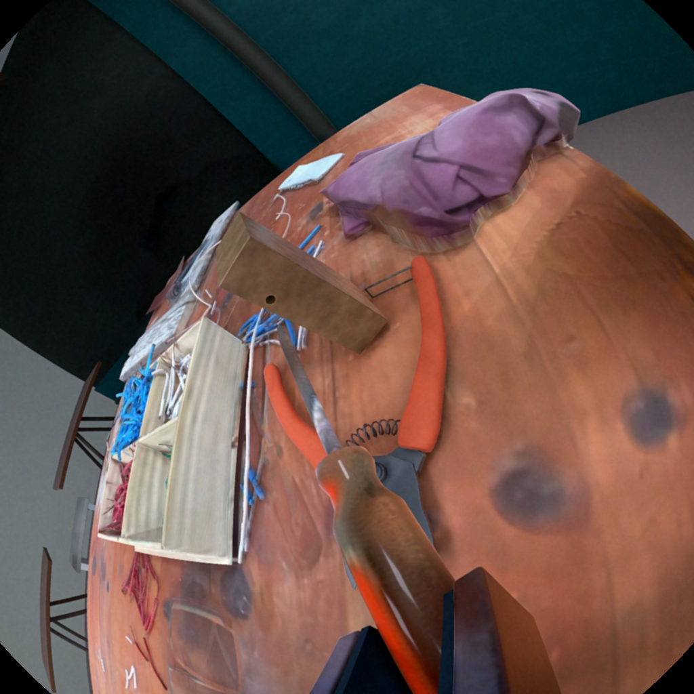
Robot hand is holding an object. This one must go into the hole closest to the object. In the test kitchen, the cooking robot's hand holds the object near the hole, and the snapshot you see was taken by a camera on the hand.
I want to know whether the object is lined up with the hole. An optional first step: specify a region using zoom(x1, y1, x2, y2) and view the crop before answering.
zoom(220, 230, 370, 380)
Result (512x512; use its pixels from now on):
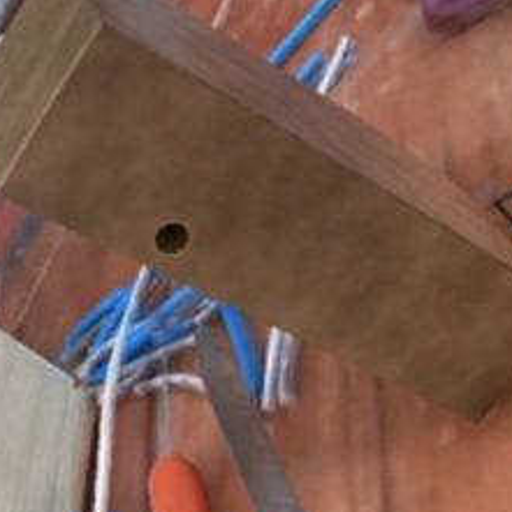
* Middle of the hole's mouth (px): (172, 238)
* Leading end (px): (202, 333)
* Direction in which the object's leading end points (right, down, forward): [-0.39, -0.55, 0.74]
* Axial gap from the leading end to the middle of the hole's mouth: 34.2 mm
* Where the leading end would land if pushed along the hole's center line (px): (154, 212)
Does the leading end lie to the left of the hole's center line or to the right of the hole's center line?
Left
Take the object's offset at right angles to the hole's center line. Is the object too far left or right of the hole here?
left
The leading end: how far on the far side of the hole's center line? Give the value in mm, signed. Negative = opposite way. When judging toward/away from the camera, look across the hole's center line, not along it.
-5.1
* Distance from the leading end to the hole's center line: 5.2 mm
